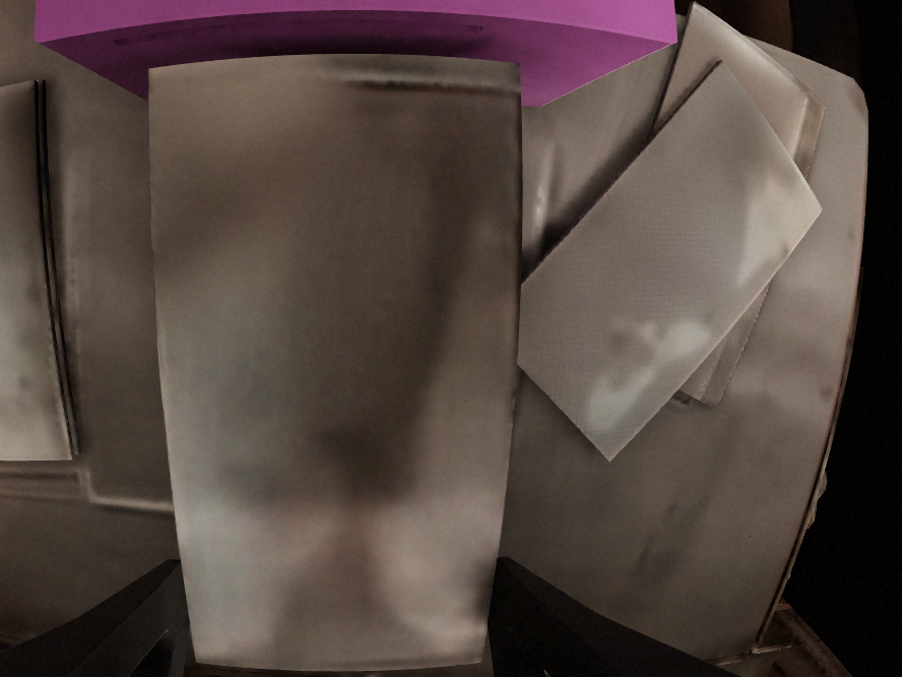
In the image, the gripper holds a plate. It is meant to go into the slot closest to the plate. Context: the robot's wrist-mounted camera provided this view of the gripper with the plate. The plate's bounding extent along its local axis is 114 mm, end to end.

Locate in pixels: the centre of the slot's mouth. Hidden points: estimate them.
(294, 24)
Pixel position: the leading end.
(333, 57)
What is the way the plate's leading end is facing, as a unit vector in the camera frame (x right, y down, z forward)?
[-0.02, -0.96, -0.27]
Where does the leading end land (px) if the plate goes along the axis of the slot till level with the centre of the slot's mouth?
(332, 21)
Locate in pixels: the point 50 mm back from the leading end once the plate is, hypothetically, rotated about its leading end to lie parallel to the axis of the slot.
(337, 360)
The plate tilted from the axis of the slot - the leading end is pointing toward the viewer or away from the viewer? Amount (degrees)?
away, 1 deg
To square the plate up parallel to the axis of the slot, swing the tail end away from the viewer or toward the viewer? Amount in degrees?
away, 1 deg
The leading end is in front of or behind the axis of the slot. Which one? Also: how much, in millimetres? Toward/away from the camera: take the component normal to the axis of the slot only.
in front, 1.3 mm
